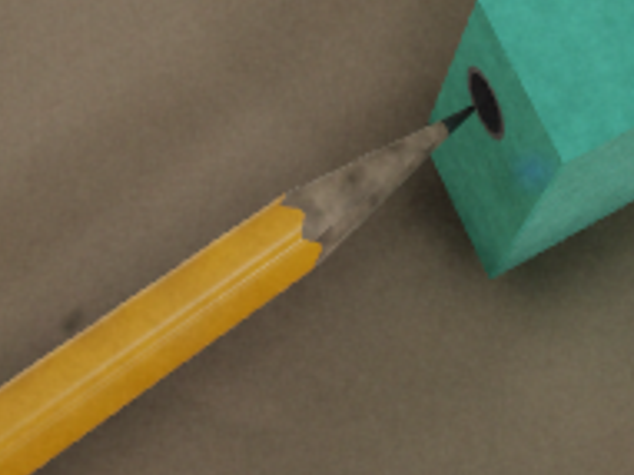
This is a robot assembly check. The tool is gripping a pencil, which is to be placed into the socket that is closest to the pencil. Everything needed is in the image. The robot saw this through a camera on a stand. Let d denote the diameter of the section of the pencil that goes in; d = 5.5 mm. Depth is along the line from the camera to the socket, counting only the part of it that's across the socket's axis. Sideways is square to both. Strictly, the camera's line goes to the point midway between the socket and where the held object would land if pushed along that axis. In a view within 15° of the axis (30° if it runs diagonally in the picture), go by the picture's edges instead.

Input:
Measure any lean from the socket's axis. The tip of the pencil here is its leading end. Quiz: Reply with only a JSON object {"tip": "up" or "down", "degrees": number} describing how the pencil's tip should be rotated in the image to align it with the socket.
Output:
{"tip": "down", "degrees": 9.4}

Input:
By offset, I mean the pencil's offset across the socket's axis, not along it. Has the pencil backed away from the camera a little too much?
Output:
Yes

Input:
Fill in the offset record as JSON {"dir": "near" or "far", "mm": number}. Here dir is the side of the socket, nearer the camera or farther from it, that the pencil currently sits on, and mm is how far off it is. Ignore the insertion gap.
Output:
{"dir": "far", "mm": 2}

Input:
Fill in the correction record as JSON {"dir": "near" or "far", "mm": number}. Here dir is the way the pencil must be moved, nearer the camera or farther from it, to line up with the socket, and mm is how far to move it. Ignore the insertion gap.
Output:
{"dir": "near", "mm": 2}
